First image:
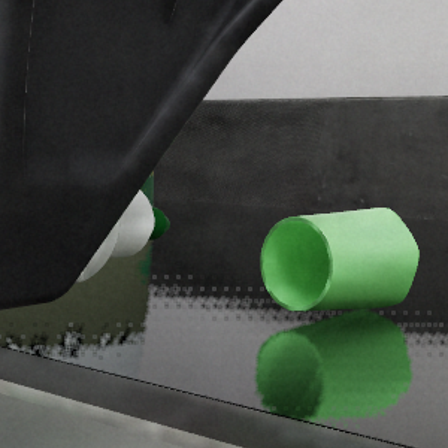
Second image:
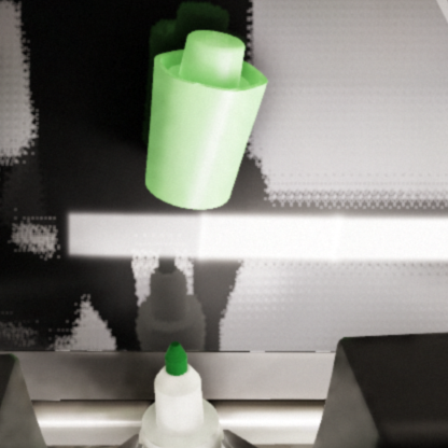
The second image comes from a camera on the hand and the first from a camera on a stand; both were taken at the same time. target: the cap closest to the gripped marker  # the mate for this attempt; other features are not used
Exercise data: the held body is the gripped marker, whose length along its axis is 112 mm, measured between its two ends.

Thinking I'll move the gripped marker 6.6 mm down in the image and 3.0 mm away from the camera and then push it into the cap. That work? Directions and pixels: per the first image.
Not yet. Swing the gripped marker's tail end 3.0° down in the image and 12.6° away from the camera, pivoting on its leading end. Then make that move, and guide it straight in.
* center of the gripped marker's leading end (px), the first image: [165, 224]
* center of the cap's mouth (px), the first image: [295, 264]
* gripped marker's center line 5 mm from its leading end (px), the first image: [143, 222]
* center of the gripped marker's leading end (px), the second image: [175, 343]
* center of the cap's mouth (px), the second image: [187, 187]
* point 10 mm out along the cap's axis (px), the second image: [178, 233]
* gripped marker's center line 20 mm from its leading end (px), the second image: [180, 423]
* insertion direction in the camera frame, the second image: [0.16, -0.88, -0.45]
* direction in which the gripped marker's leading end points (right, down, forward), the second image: [-0.05, -0.92, -0.39]
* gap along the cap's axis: 30.6 mm
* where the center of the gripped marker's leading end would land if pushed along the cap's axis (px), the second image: [203, 208]
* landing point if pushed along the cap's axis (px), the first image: [308, 222]

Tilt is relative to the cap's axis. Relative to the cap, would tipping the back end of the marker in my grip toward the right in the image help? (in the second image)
No

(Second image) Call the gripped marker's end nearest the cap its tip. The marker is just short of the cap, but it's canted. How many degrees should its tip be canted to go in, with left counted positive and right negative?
-12.8°
